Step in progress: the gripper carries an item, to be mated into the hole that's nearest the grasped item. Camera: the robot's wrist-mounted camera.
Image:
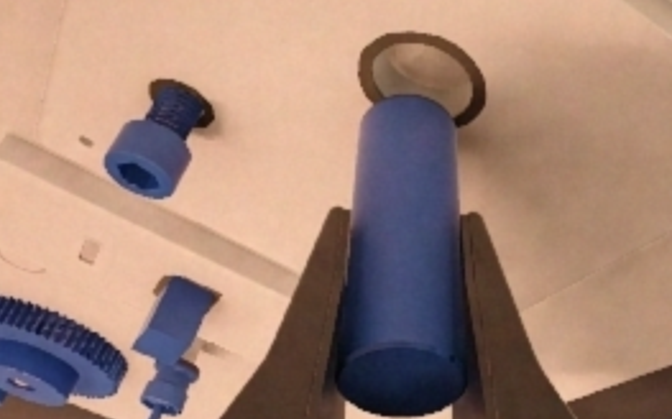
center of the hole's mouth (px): (421, 84)
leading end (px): (407, 132)
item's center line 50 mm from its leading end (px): (402, 386)
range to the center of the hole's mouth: 13.1 cm
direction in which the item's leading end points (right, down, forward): [-0.01, -0.72, 0.70]
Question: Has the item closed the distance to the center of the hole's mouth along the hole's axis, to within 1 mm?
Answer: no
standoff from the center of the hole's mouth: 5.9 mm
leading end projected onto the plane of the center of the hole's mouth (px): (416, 107)
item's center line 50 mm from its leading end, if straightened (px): (314, 409)
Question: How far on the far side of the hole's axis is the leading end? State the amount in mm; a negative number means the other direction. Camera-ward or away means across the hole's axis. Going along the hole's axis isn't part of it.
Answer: 5.7
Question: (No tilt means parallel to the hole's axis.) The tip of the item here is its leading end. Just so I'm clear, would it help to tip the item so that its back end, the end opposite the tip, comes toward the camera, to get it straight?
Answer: No
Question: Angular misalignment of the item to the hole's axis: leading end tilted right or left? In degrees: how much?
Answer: left, 11°
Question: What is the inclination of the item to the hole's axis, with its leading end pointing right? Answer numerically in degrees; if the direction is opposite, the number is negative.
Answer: -11
